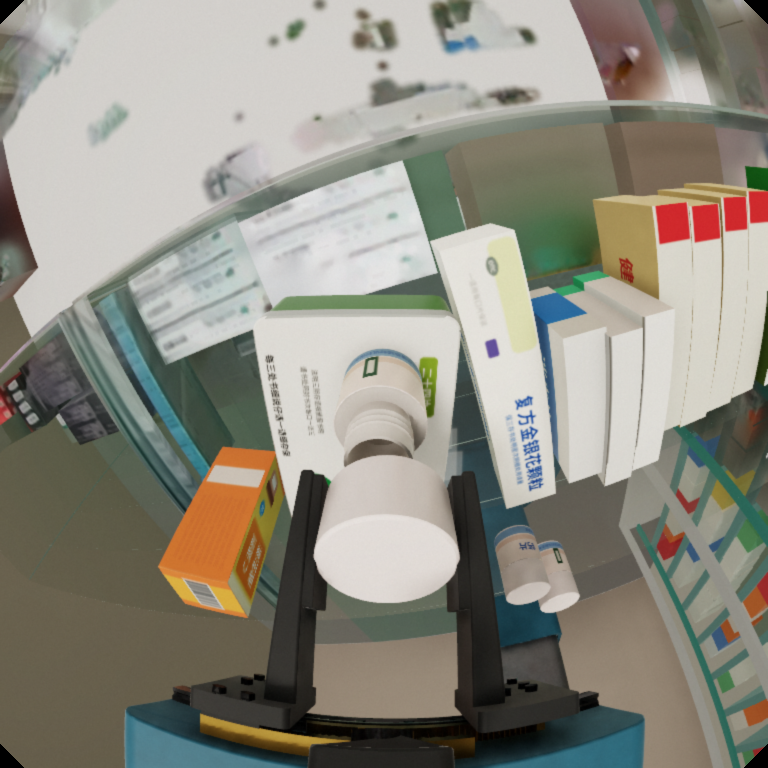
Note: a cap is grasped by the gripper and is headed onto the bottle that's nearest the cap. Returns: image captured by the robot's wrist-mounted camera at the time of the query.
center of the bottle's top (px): (378, 463)
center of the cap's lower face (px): (387, 504)
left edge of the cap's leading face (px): (326, 500)
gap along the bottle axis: 20.2 mm
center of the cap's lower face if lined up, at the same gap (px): (376, 503)
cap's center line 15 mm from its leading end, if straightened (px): (386, 540)
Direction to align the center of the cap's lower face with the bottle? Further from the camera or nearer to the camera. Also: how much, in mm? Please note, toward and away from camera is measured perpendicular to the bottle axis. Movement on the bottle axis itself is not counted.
0.0 mm
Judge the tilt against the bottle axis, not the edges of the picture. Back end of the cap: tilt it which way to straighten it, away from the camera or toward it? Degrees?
Away from the camera, 5°
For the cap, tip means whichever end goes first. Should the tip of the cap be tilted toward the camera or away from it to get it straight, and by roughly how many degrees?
Toward the camera, 5°
